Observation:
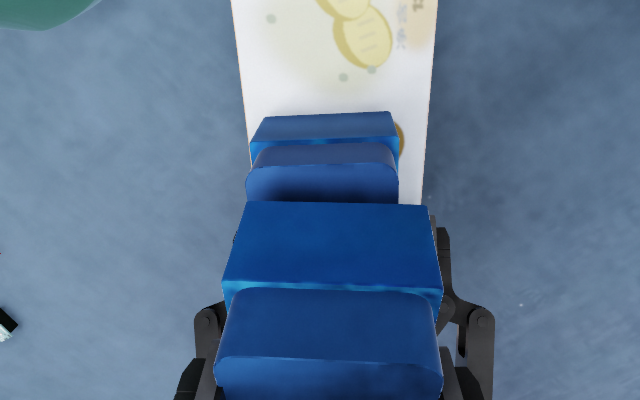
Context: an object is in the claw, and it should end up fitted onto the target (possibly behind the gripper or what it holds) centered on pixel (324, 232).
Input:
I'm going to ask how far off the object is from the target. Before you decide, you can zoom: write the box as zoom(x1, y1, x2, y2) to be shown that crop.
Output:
zoom(150, 10, 540, 400)
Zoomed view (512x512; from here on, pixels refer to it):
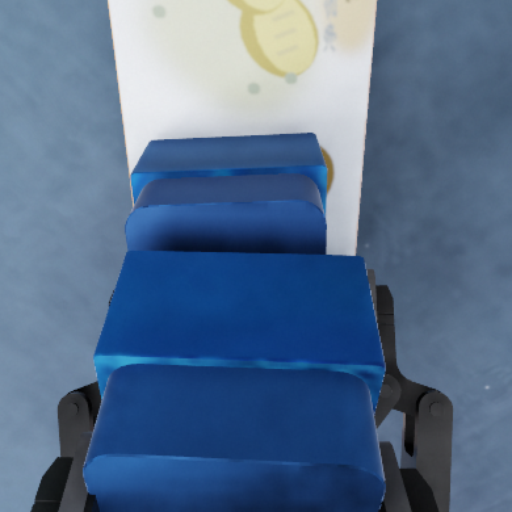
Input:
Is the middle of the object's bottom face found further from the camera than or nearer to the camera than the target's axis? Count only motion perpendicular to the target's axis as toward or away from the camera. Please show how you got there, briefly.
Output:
Leading end at [242, 337], target at [228, 291]
Gap along the axis ≈ 10.0 mm
Pushed straight on, it lands at [243, 318]
Its miss has a component of 25.1 px further from the camera
Scale that way ≈ 2.73 px/mm
Offset = 25.1 / 2.73 = 9.2 mm
So: further
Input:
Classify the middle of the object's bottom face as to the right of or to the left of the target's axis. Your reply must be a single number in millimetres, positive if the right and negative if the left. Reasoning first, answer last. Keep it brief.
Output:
Leading end at [242, 337], target at [228, 291]
Gap along the axis ≈ 10.0 mm
Pushed straight on, it lands at [243, 318]
Its miss has a component of 16.8 px to the right
Scale that way ≈ 3.22 px/mm
Offset = 16.8 / 3.22 = 5.2 mm
So: 5.2
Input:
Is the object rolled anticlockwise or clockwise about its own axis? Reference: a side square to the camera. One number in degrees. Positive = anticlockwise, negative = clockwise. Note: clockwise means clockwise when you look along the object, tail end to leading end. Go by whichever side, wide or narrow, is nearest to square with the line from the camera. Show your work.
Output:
Across its leading end, its midline runs from [137, 333] to [350, 340]
Square to the camera, that would run from [137, 331] to [350, 342]
So it's rolled about 2° anticlockwise
So: 2
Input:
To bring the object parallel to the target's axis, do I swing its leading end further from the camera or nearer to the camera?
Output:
further
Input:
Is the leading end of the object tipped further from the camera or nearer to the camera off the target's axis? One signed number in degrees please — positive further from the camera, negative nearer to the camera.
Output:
-11
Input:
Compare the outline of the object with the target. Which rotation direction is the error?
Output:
Clockwise
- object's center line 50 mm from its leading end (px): [235, 496]
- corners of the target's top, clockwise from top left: [119, 206], [328, 198], [324, 367], [145, 370]
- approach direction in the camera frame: [0.06, -0.45, 0.89]
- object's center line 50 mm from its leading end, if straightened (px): [236, 469]
